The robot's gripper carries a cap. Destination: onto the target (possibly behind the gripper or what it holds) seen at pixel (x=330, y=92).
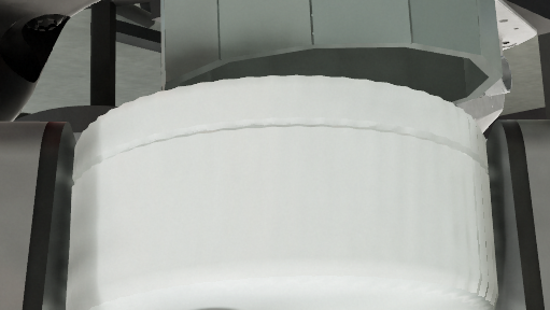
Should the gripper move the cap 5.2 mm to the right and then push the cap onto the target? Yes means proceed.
No. Tilt the cap's rear end 8 degrees away from the viewer, pivoting on its leading end. Then make that move, and guide it straight on.

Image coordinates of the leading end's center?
(282, 150)

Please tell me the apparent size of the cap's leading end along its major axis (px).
410 px

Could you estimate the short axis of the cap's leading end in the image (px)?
134 px

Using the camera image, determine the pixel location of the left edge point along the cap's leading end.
(77, 158)

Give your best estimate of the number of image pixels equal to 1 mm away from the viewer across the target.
2.3

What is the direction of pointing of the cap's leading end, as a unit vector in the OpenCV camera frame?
[-0.05, -0.90, 0.43]

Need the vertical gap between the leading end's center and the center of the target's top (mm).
6.0 mm

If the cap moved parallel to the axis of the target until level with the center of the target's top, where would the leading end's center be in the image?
(280, 93)

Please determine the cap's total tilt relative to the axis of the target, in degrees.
8 degrees
